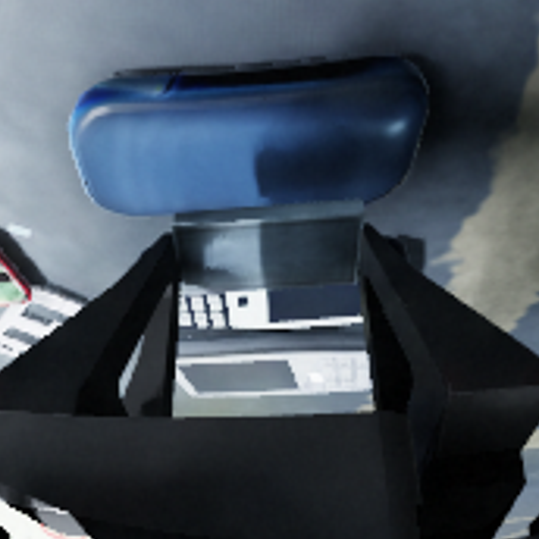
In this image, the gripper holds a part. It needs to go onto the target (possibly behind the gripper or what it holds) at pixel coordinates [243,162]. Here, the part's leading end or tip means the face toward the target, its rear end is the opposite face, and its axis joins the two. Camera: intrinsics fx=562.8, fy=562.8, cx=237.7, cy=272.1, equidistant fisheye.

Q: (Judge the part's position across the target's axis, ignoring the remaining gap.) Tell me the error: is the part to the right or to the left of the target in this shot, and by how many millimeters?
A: To the right, 7.2 millimeters
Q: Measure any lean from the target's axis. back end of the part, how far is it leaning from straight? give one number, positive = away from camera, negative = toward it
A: -6°
